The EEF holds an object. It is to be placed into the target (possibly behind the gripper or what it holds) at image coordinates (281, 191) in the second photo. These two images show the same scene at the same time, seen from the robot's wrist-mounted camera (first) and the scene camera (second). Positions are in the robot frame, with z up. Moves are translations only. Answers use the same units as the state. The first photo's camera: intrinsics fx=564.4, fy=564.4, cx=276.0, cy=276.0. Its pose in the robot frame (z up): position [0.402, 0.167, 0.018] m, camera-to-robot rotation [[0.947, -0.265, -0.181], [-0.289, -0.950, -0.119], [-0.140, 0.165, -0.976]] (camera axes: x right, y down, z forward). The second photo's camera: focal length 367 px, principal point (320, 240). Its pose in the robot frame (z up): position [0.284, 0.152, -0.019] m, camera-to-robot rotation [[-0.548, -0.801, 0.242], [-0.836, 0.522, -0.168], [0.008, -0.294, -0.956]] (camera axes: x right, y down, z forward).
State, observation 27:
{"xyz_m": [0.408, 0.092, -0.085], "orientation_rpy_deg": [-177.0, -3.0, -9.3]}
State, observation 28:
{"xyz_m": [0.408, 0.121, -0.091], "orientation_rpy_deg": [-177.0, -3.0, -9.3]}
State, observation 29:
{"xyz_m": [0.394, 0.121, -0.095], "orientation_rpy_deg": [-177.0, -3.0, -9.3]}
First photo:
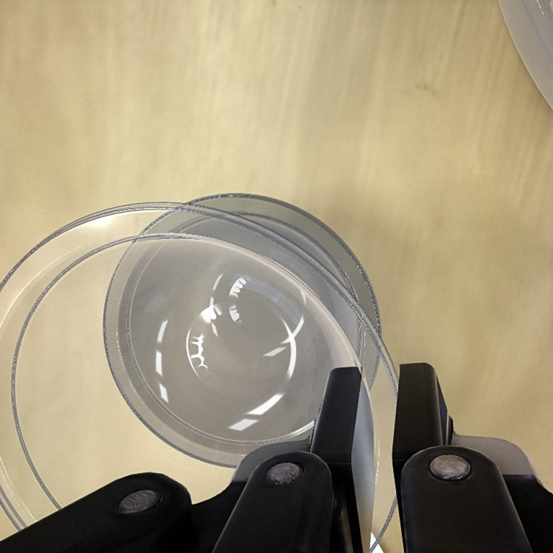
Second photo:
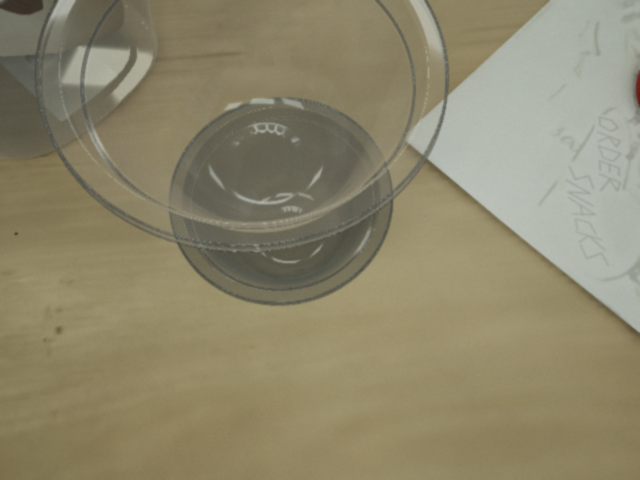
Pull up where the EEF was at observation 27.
[0.408, 0.092, -0.085]

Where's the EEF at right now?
[0.394, 0.121, -0.095]

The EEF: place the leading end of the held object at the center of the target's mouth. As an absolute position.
[0.389, 0.120, -0.116]
